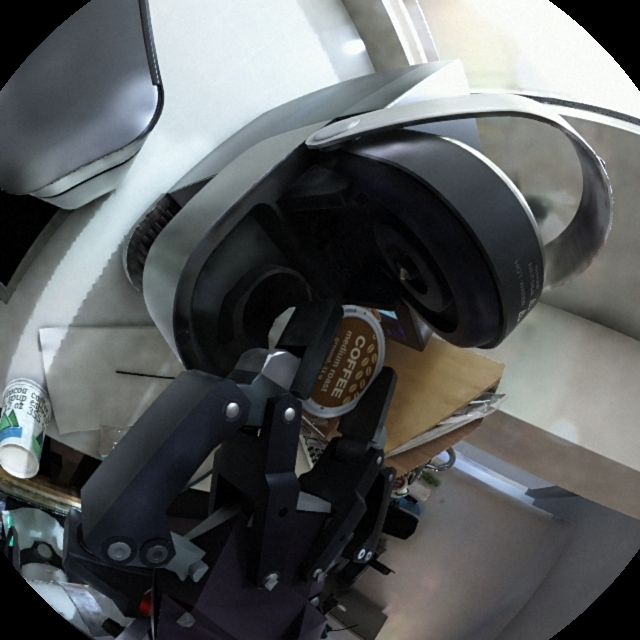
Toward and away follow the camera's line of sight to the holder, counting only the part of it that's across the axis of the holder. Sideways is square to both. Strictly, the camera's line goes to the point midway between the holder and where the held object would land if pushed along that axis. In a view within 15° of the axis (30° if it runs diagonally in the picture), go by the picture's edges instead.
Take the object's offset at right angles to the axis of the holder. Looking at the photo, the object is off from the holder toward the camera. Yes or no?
No

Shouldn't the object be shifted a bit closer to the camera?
Yes

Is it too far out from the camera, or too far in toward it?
Too far out from the camera, 14.2 mm.

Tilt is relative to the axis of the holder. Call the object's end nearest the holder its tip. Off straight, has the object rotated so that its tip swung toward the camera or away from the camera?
Away from the camera

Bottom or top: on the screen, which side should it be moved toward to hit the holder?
top

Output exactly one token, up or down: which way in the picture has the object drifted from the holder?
down

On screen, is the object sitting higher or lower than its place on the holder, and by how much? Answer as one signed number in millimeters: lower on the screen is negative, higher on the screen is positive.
-7.3 mm
